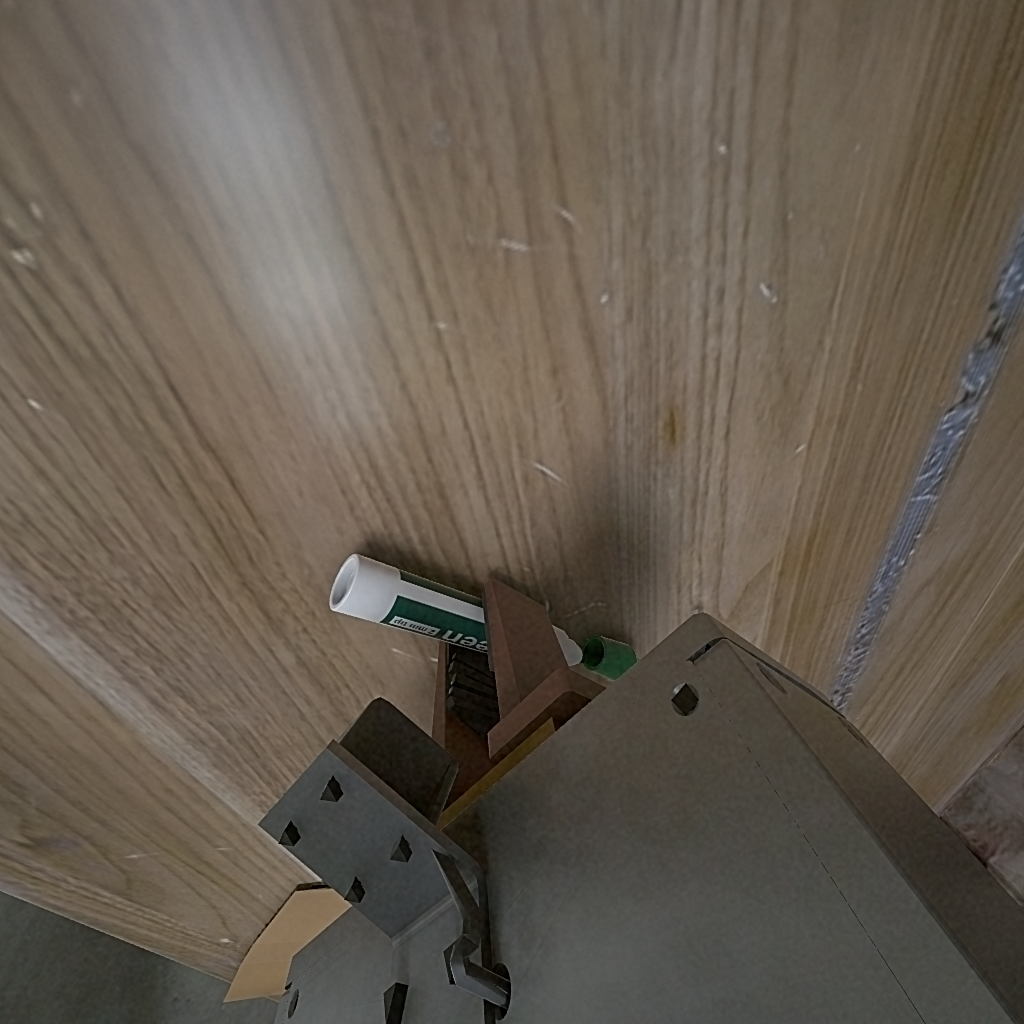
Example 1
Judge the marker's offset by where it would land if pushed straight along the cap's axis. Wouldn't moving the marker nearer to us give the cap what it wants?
Yes

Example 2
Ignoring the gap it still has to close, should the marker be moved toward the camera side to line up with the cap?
Yes

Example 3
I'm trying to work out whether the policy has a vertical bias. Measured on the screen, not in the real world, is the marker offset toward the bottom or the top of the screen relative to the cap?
Bottom

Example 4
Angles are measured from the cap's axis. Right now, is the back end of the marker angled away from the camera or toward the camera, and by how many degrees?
Toward the camera, 6 degrees
